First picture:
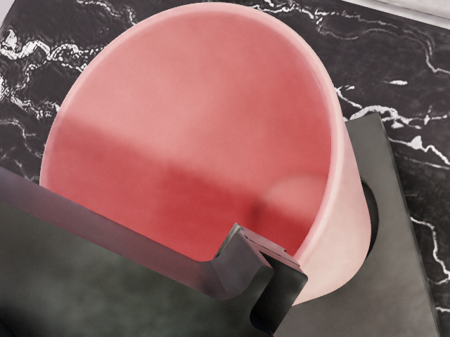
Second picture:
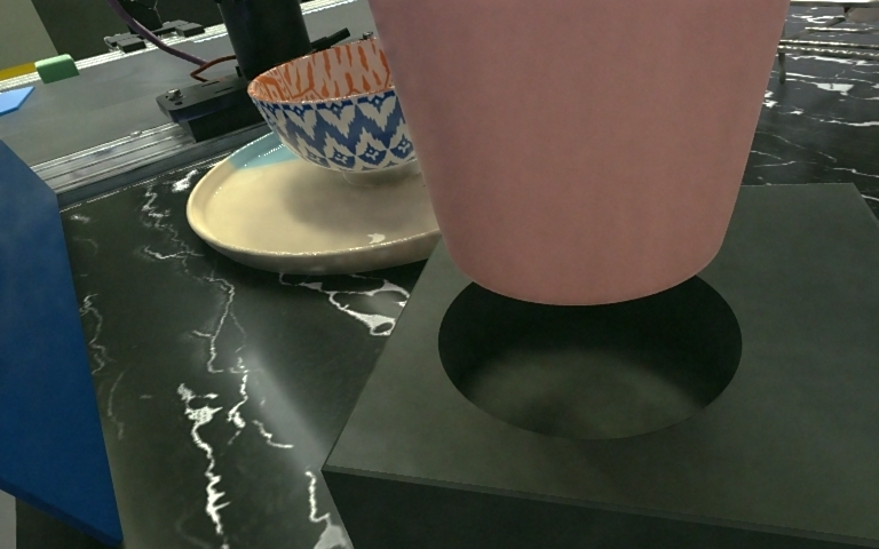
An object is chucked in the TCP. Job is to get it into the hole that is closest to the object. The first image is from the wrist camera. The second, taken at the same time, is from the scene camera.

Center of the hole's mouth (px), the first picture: (311, 219)
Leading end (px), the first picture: (306, 231)
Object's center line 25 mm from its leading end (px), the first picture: (291, 222)
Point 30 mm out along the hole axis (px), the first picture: (294, 208)
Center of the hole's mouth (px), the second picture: (580, 324)
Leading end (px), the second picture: (577, 227)
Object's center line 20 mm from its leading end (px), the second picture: (574, 144)
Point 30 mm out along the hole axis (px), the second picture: (576, 210)
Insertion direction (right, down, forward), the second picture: [0.16, 0.82, 0.55]
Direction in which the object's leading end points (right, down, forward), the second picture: [0.16, 0.82, 0.54]
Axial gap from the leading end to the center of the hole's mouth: 20 mm
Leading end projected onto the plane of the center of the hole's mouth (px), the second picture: (580, 298)
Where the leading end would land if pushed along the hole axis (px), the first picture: (316, 237)
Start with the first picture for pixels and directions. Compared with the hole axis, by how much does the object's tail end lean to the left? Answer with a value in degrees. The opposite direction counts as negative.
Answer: 0
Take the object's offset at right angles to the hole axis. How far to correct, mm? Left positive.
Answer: 2 mm
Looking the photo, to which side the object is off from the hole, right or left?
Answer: Right
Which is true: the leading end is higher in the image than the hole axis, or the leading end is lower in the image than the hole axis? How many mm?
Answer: 9 mm lower
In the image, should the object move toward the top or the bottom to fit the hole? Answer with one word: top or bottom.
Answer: top
